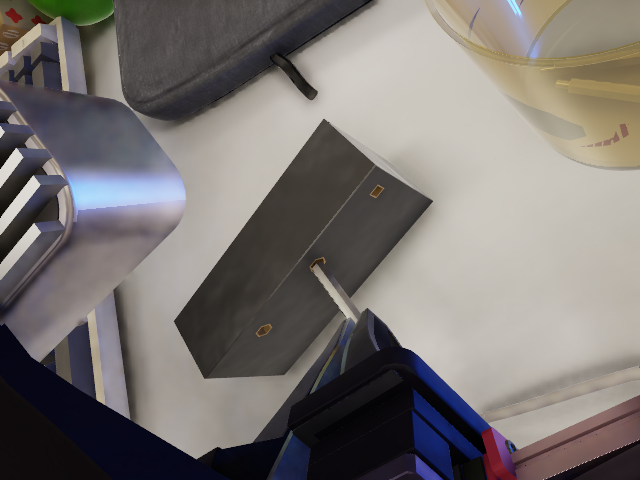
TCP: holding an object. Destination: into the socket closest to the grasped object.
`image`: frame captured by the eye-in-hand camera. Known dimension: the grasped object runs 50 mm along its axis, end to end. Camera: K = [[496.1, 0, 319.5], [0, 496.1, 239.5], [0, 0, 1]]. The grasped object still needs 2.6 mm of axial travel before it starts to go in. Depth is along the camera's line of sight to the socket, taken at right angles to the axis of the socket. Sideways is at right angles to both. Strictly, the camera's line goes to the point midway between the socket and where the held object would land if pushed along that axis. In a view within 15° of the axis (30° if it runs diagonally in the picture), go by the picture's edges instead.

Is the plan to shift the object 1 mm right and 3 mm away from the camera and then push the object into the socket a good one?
No. Tilt the object's rear end 3° right, pivoting on its leading end. Then make that move, and guide it straight in.
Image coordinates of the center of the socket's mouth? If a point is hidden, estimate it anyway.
(317, 264)
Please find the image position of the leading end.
(317, 266)
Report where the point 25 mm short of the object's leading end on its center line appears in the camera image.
(354, 317)
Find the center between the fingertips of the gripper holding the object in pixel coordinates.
(358, 321)
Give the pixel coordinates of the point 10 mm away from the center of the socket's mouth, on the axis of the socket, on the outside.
(332, 282)
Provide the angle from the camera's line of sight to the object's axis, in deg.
60°
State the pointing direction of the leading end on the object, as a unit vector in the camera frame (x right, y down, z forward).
[-0.51, -0.67, 0.54]
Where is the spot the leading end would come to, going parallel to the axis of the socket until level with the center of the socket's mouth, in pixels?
(314, 262)
